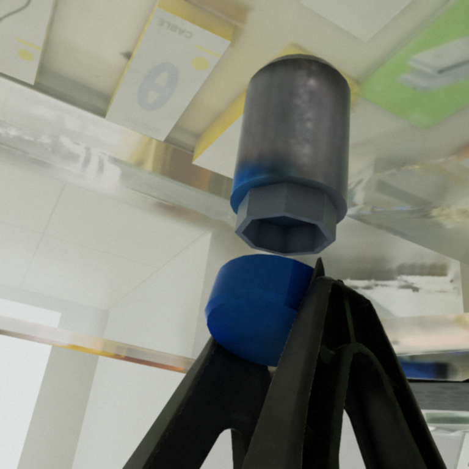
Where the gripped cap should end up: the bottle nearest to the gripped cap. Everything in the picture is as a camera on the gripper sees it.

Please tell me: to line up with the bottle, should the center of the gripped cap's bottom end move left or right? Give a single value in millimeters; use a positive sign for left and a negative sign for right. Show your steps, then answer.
Leading end at (275, 295), bottle at (284, 236)
Gap along the axis ≈ 11.2 mm
Pushed straight on, it lands at (280, 246)
Its miss has a component of 2.8 px left
Scale that way ≈ 4.74 px/mm
Offset = 2.8 / 4.74 = 0.6 mm
Answer: -0.6
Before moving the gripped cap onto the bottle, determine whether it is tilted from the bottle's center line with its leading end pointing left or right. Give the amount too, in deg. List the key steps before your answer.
Leading end at (275, 295)
10 mm back along its center line: (266, 337)
If it were straight, that would be at (271, 343)
The difference has a component of 5.7 px left
At about 5.13 px/mm, that's 5.7 / 5.13 = 1.1 mm
Its rear end leans asin(1.1 / 10) = 6° that way, so its leading end points right
Answer: 6° right
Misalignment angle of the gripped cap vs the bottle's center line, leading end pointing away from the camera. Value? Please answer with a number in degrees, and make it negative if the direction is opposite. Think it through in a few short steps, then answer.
If it were straight, the gripped cap would be seen about 71° from end-on
It's seen about 55° from end-on
Its rear end leans 71 - 55 = 16° towards the camera, so its leading end points away from the camera
Answer: 16
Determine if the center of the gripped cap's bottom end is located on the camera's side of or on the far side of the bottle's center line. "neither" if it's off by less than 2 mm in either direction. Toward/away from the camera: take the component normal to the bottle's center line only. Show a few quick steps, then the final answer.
Leading end at (275, 295), bottle at (284, 236)
Gap along the axis ≈ 11.2 mm
Pushed straight on, it lands at (280, 246)
Its miss has a component of 9.7 px away from the camera
Scale that way ≈ 2.0 px/mm
Offset = 9.7 / 2.0 = 4.8 mm
Answer: Far side
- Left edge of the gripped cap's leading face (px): (215, 283)
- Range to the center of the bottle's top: 10.1 cm
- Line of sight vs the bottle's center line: 64°
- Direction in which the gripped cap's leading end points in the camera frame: [0.24, -0.72, 0.64]
